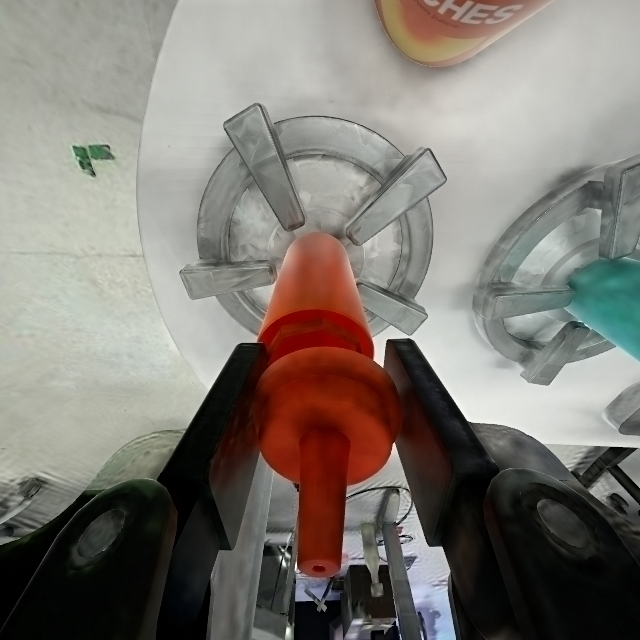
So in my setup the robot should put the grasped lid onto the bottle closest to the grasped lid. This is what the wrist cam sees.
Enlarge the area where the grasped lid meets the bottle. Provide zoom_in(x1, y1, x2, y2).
zoom_in(170, 270, 520, 620)
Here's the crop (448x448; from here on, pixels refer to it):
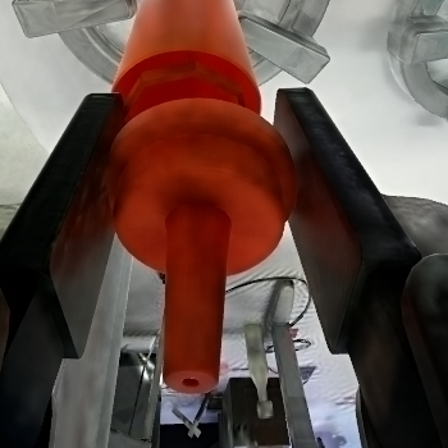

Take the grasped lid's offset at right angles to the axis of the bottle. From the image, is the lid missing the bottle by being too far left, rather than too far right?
No

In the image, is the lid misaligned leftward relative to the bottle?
No

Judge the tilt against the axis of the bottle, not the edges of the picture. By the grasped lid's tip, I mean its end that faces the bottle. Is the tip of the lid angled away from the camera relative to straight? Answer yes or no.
yes

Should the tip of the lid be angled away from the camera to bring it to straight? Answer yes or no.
no

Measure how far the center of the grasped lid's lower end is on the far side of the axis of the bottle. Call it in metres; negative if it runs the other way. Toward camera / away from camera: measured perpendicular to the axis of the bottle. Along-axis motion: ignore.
0.002

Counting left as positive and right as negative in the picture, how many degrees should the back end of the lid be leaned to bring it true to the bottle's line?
-2°

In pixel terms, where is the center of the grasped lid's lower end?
[199, 173]

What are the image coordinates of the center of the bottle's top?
[185, 126]

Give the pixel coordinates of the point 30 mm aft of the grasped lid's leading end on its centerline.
[199, 372]

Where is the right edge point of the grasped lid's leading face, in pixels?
[291, 173]

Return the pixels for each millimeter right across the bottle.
4.5

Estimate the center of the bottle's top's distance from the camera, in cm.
7.3 cm

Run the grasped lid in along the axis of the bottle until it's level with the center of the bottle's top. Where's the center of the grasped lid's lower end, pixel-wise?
[197, 131]
